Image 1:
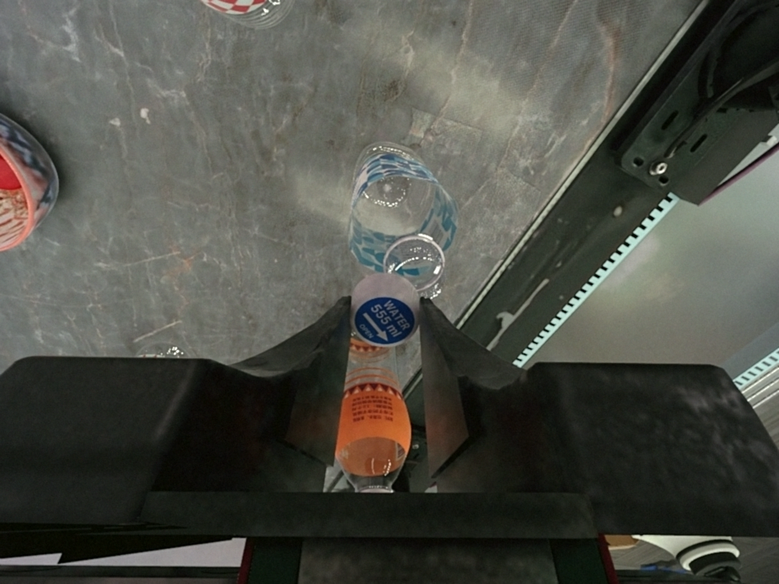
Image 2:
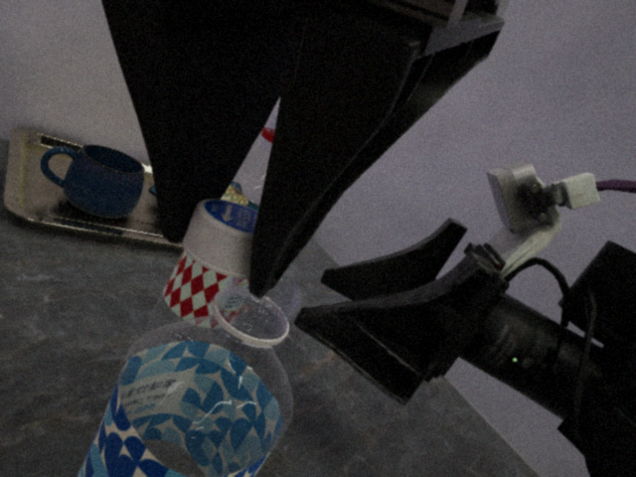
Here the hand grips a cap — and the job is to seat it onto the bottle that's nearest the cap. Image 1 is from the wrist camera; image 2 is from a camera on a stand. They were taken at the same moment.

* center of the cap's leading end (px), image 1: [385, 301]
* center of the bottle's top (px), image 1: [418, 280]
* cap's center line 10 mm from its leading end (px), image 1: [384, 315]
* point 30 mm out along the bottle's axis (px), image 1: [431, 321]
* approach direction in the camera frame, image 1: [-0.08, -0.54, 0.84]
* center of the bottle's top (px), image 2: [270, 280]
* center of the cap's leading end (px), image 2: [226, 255]
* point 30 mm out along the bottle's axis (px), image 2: [309, 208]
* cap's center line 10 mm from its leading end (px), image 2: [236, 229]
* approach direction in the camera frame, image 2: [-0.47, 0.83, 0.31]
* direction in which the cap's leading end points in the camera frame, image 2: [-0.40, 0.87, 0.29]
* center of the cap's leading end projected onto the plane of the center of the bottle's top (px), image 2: [224, 260]
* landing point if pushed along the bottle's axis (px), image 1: [384, 298]
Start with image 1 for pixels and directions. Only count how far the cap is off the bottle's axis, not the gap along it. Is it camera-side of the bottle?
No.
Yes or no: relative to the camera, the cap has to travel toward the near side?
Yes
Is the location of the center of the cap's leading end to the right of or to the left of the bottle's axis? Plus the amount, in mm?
left, 16.6 mm
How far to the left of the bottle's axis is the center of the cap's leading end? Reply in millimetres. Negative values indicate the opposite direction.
16.6
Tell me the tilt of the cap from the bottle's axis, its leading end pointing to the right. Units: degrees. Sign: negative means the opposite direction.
5
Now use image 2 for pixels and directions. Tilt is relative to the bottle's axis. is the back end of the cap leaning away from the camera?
yes
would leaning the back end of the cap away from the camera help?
no
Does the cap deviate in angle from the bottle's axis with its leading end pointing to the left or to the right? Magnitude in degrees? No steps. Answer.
right, 5°
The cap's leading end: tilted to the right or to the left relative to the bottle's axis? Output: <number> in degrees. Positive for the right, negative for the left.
5
